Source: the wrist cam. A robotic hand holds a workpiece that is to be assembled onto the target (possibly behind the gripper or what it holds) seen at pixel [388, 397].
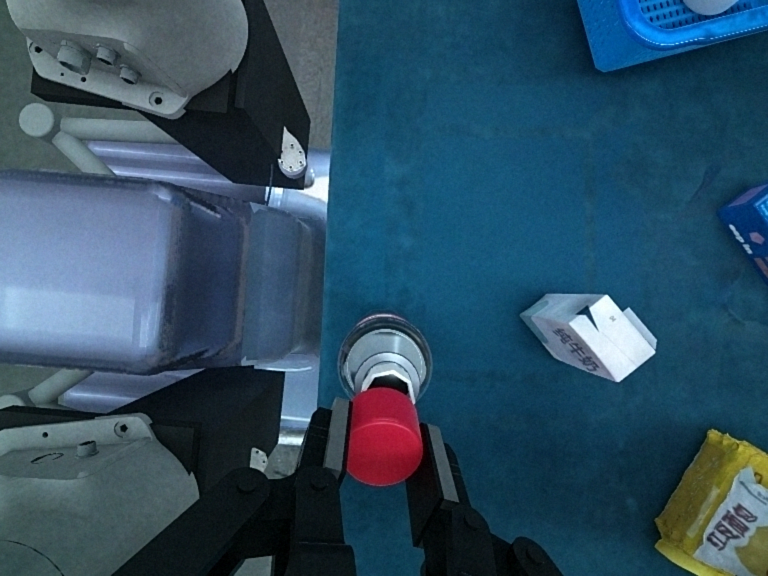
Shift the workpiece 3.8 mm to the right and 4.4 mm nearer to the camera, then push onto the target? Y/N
No. Tilt the workpiece's back end 19° nearer to the camera, pivoting on its leading end. Then make that move, and slide it straight on.
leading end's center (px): (380, 419)
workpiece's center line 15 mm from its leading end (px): (381, 445)
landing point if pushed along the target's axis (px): (380, 407)
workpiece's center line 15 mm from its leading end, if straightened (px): (381, 433)
